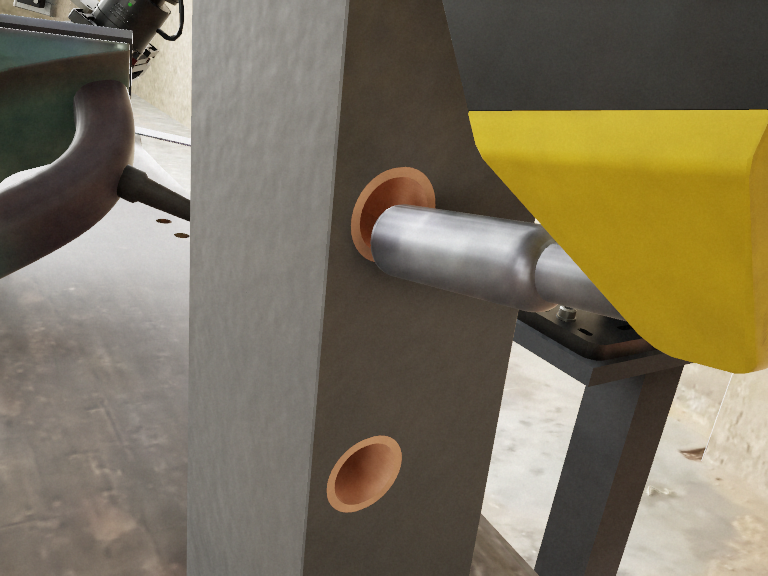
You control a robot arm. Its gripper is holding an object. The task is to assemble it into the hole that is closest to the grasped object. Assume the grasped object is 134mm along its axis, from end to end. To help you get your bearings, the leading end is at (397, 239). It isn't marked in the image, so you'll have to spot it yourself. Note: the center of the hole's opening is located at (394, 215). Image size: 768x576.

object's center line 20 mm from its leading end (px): (469, 254)
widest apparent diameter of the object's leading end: 73 px
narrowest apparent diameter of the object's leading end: 56 px
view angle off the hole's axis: 41.6 deg
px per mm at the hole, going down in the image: 5.3
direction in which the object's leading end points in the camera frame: [-0.61, -0.17, 0.77]
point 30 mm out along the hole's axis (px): (501, 273)
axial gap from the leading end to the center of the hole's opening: 2.2 mm
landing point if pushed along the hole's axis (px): (390, 236)
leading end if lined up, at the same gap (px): (401, 219)

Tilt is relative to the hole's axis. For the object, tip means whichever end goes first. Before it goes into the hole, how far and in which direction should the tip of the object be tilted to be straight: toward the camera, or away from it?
4.5° toward the camera

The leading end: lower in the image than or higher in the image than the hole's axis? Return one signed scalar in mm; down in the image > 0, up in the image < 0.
3.7

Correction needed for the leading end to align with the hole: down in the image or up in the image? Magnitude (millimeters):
3.7 mm up

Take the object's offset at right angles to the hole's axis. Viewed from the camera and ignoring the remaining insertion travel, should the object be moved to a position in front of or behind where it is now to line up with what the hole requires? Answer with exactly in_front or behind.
in_front

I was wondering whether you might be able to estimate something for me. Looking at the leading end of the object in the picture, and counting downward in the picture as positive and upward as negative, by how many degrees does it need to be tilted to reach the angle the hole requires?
-11.9°
